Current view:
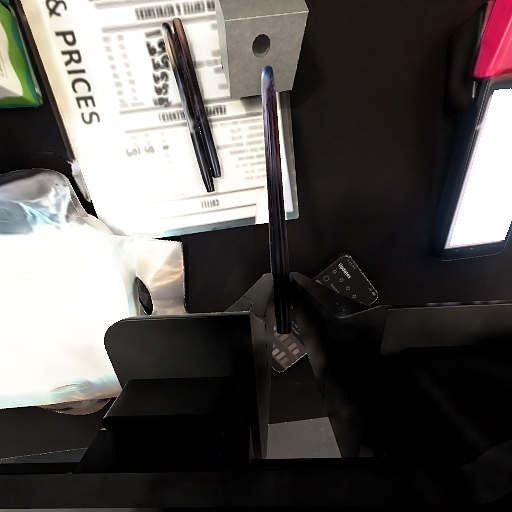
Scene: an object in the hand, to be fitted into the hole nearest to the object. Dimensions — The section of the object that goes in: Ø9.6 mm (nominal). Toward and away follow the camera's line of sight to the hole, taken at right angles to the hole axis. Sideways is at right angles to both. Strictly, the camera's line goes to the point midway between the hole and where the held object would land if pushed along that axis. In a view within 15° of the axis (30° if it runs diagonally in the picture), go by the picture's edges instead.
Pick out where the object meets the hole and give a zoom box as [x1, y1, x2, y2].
[200, 10, 310, 120]
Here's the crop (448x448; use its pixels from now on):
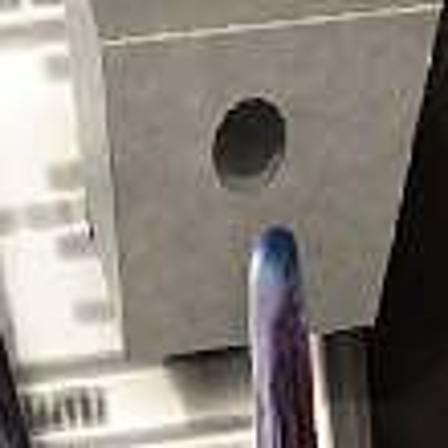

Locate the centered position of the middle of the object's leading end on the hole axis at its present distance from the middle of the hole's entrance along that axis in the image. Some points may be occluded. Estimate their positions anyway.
(277, 234)

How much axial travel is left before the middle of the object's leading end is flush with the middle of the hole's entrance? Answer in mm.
18.7 mm

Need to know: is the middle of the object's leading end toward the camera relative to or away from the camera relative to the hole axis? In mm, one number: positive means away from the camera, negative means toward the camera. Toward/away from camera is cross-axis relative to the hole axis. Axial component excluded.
2.0

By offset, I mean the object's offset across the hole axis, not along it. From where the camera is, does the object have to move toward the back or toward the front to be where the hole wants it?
front

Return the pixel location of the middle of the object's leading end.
(275, 250)

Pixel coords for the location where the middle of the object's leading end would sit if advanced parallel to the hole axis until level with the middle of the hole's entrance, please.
(248, 165)

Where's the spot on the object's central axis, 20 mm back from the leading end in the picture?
(281, 354)

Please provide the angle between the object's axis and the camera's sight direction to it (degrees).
38

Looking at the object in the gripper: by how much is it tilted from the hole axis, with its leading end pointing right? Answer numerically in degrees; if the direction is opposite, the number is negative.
11

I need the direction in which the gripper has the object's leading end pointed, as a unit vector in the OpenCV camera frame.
[-0.04, -0.99, 0.17]

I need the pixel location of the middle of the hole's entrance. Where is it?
(249, 148)

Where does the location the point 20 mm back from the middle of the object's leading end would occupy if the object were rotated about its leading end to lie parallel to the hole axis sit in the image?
(305, 346)
